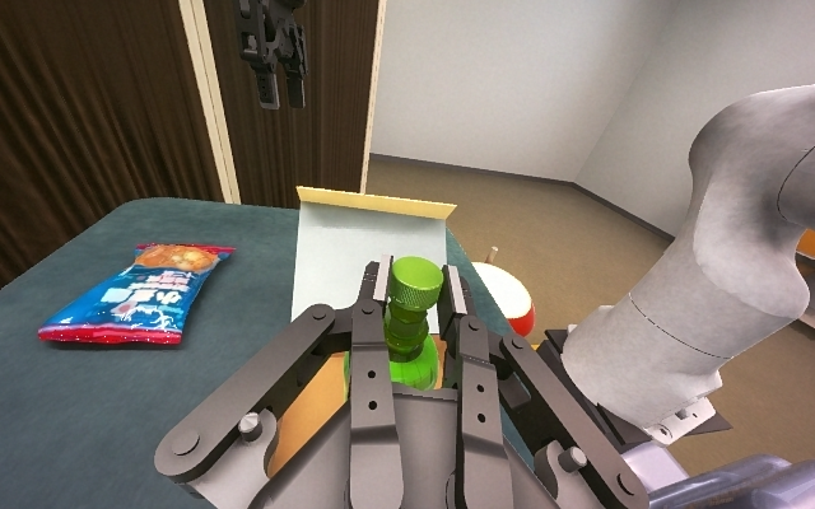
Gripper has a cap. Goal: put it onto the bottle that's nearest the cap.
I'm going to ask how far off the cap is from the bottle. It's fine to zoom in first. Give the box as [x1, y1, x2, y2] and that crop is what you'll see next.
[350, 240, 480, 370]
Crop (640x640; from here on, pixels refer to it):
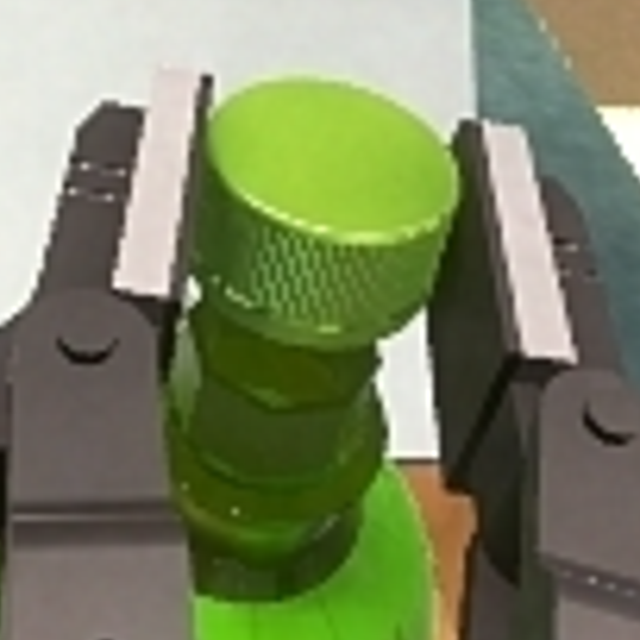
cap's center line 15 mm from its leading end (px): (333, 155)
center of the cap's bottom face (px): (306, 253)
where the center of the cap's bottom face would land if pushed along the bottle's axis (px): (284, 325)
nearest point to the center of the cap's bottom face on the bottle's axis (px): (306, 263)
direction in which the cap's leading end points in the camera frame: [-0.19, 0.81, 0.55]

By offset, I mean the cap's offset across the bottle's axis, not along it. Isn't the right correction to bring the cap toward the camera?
Yes

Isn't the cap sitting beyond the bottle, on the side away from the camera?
Yes

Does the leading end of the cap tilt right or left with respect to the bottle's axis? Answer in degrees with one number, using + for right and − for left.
1
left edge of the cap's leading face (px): (184, 217)
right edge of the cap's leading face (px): (429, 289)
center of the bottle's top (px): (284, 336)
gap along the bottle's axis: 13 mm
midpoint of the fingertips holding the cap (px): (321, 189)
